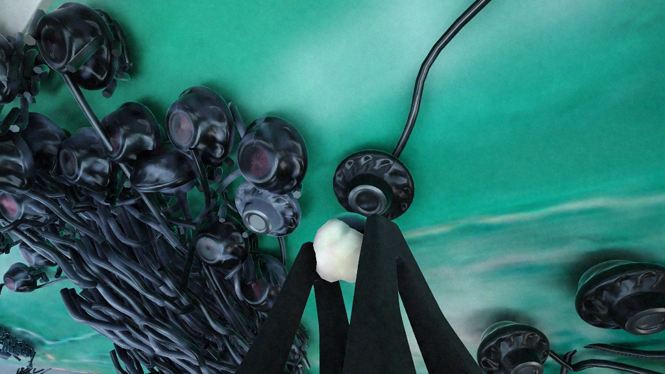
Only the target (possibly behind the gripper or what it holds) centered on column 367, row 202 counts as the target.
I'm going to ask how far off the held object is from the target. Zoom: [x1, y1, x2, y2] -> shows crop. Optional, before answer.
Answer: [290, 180, 450, 340]
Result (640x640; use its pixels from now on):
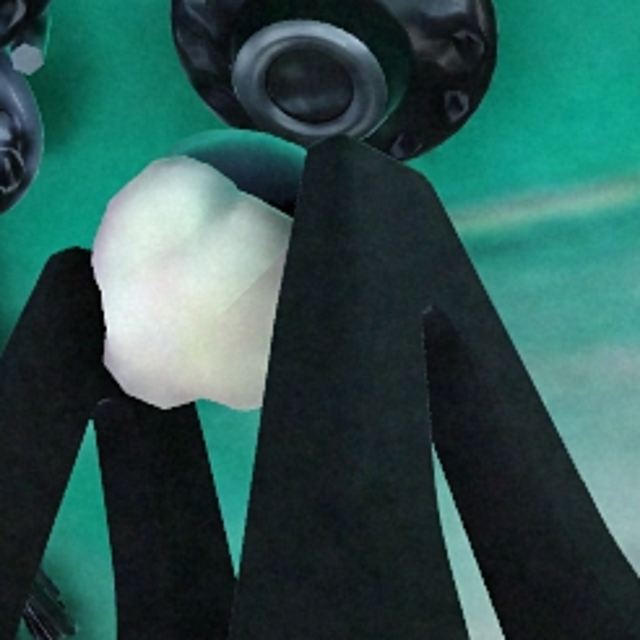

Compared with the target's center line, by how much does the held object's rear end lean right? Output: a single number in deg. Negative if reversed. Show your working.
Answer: Leading end at (259, 232)
10 mm back along its center line: (223, 299)
If it were straight, that would be at (234, 302)
The difference has a component of 11.7 px left
At about 10.85 px/mm, that's 11.7 / 10.85 = 1.1 mm
Its rear end leans asin(1.1 / 10) = 6° that way, so its leading end points right
Final answer: -6

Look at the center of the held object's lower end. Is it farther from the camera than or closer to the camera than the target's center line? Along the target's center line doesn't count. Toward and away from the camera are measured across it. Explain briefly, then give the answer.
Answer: Leading end at (259, 232), target at (307, 89)
Gap along the axis ≈ 22.9 mm
Pushed straight on, it lands at (306, 104)
Its miss has a component of 14.5 px farther from the camera
Scale that way ≈ 6.95 px/mm
Offset = 14.5 / 6.95 = 2.1 mm
Final answer: Farther

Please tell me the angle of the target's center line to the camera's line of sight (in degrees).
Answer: 36

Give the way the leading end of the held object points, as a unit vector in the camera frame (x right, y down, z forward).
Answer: [0.40, -0.48, 0.78]
